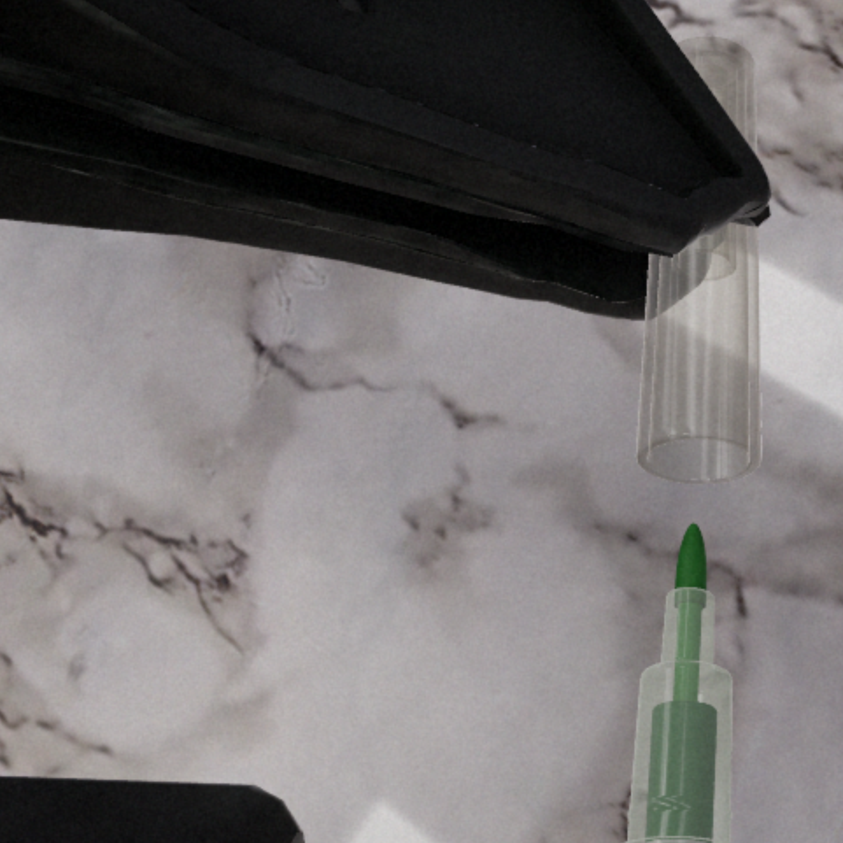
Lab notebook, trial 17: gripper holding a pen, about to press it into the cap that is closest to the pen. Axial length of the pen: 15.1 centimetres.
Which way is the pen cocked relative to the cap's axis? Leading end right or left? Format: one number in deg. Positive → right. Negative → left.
1
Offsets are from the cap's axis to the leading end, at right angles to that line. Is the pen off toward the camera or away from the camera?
away from the camera
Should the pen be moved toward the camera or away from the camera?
toward the camera
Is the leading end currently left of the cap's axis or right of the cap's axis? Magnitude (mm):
0 mm
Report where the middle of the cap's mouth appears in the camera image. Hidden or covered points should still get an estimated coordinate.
(698, 460)
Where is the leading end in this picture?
(693, 523)
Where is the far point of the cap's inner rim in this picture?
(698, 480)
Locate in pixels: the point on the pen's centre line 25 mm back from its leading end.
(679, 823)
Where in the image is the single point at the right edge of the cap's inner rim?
(749, 461)
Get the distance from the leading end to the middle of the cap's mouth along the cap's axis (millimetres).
4 mm
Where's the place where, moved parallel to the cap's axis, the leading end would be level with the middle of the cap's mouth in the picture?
(694, 475)
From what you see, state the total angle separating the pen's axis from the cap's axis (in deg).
1°
